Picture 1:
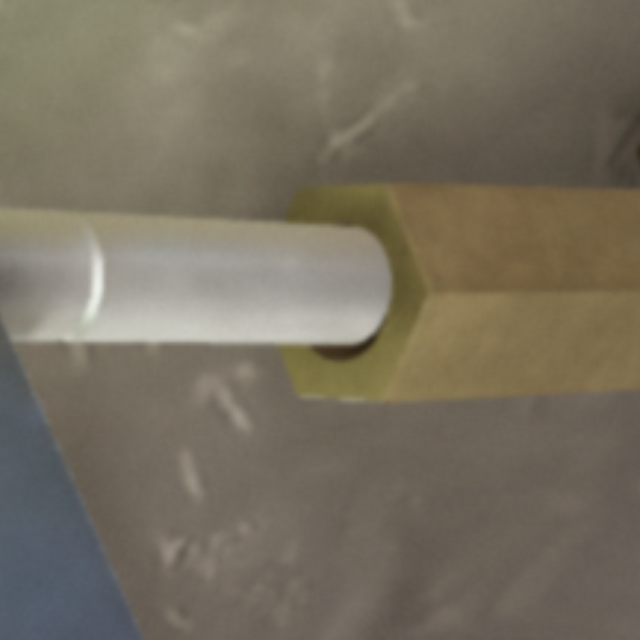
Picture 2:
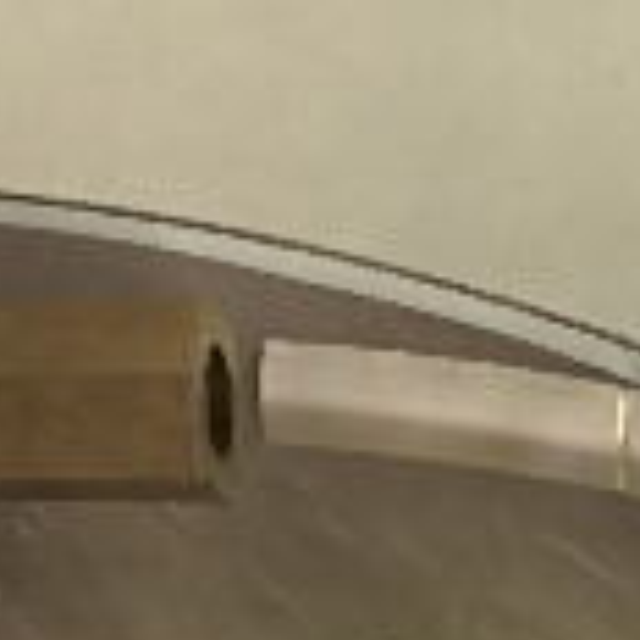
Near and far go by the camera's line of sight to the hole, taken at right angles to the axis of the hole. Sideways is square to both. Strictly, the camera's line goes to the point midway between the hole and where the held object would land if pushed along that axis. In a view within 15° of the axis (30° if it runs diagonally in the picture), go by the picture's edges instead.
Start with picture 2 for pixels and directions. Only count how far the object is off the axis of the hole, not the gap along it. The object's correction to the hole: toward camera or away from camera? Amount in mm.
Away from camera, 6 mm.
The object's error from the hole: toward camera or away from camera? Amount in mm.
Toward camera, 6 mm.
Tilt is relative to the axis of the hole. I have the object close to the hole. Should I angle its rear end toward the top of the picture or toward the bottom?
Top
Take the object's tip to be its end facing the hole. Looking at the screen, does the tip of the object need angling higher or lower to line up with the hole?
Lower
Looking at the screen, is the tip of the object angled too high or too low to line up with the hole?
Too high
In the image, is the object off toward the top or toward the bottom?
Top
